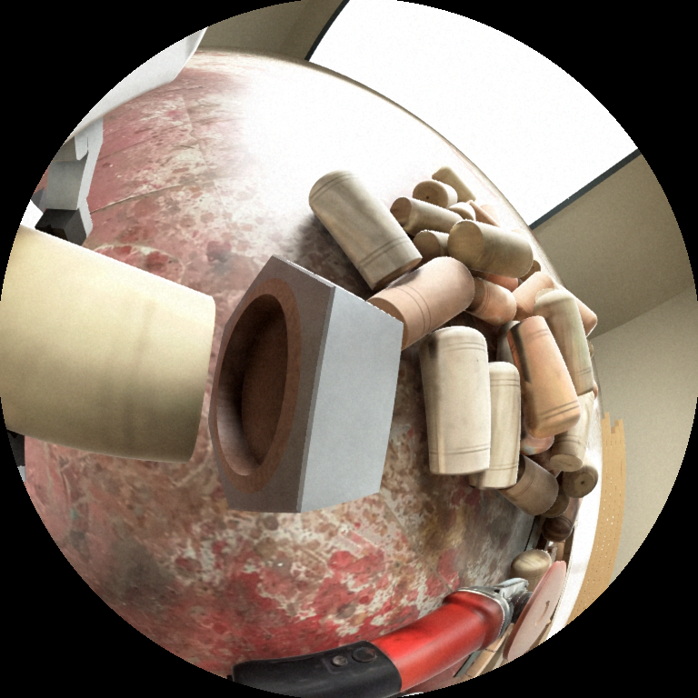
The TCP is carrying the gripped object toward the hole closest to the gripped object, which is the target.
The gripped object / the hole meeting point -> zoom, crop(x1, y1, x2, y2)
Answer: crop(0, 180, 380, 560)
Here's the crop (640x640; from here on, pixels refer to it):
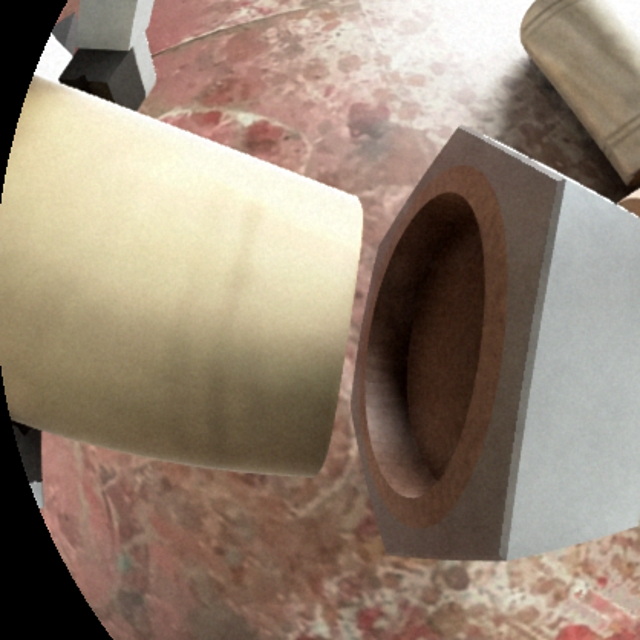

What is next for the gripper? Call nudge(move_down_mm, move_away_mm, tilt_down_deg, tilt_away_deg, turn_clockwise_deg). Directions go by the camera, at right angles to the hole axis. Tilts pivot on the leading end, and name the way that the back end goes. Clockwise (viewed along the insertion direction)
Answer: nudge(-2.1, -11.1, 0, 0, 0)
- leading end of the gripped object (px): (323, 334)
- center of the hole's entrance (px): (406, 339)
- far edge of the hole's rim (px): (368, 334)
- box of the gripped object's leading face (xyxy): [304, 198, 364, 476]
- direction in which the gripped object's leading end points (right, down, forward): [0.70, 0.23, 0.67]
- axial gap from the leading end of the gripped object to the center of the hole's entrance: 14.5 mm
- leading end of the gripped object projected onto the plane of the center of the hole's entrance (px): (387, 347)
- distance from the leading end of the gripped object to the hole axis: 11.3 mm
